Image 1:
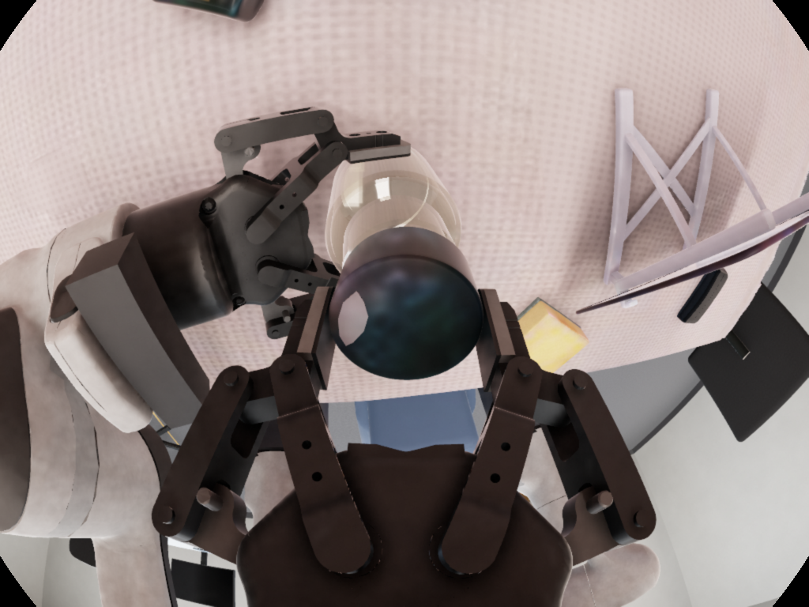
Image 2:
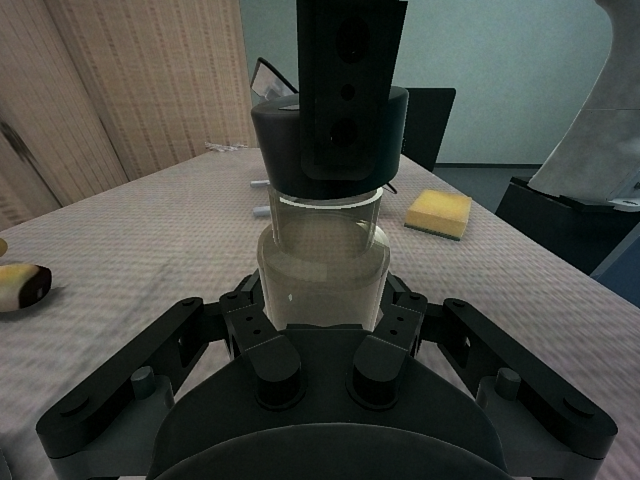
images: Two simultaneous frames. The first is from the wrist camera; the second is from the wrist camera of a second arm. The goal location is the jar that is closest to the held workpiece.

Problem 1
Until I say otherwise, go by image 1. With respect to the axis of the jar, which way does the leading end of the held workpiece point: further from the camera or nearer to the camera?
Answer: Further
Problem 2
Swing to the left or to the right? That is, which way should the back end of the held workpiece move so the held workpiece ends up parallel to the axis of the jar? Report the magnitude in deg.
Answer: 7 degrees right
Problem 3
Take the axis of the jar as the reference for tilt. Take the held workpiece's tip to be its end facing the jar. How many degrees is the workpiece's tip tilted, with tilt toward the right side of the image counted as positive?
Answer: 7°
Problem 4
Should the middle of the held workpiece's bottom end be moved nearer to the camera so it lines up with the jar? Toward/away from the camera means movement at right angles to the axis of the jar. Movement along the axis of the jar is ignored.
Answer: Yes
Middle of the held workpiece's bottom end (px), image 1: (406, 288)
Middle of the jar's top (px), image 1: (402, 272)
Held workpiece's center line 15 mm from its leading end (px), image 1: (406, 308)
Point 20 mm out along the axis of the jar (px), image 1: (408, 300)
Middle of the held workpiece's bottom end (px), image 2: (331, 168)
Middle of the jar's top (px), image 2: (324, 185)
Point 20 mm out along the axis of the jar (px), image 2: (326, 141)
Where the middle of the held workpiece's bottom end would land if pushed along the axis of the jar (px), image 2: (331, 185)
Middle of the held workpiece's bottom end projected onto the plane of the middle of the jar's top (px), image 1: (404, 278)
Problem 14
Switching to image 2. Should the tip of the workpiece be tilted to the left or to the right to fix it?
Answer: The tip should be tilted to the left.
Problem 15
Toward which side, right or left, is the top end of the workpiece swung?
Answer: left
